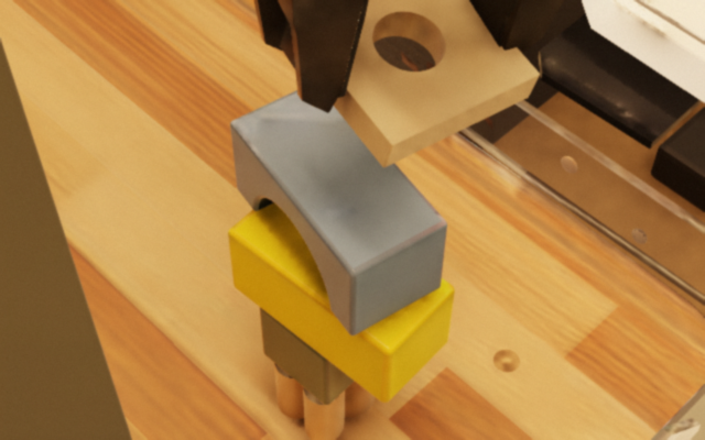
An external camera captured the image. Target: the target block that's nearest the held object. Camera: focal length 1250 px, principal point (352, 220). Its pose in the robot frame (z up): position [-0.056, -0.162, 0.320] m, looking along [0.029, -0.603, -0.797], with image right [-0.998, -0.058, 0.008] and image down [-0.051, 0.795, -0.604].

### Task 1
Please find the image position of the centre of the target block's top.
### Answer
(335, 169)
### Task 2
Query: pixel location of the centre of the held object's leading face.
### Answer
(401, 64)
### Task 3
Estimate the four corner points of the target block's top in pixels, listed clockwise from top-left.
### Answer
(227, 119), (321, 75), (450, 222), (351, 275)
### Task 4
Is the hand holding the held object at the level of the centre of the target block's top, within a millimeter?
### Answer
No
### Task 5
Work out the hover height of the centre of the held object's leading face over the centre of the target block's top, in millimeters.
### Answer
39.3 mm
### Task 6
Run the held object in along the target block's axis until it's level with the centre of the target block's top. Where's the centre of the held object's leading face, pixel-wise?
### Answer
(395, 171)
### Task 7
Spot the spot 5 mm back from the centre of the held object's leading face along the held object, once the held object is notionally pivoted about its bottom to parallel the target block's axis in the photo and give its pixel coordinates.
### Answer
(402, 49)
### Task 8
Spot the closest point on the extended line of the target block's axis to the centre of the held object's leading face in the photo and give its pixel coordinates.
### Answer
(334, 62)
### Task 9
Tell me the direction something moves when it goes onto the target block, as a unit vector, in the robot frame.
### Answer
[0.00, 0.00, -1.00]
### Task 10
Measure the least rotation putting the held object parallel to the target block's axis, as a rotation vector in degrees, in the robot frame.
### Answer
[6, 10, 0]
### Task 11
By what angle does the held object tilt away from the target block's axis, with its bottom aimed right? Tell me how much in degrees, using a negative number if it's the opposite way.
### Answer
-10
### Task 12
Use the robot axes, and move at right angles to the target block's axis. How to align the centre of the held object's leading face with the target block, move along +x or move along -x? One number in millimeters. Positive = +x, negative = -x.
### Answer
+15.6
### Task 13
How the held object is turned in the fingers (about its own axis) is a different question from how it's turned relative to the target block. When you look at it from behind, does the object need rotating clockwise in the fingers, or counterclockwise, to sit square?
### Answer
clockwise
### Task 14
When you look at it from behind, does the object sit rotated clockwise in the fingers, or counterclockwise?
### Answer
counterclockwise
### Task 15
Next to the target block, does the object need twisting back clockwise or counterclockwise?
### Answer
clockwise
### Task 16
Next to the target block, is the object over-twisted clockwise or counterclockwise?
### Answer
counterclockwise
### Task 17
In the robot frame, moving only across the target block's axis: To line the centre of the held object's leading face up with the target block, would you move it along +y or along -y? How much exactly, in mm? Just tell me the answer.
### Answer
+y, 0.3 mm
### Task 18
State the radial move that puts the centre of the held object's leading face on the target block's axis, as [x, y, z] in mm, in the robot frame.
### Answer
[15.6, 0.3, 0.0]
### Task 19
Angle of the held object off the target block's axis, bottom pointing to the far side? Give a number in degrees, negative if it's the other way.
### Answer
+6
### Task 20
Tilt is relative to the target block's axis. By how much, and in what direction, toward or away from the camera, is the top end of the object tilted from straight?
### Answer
6° toward the camera
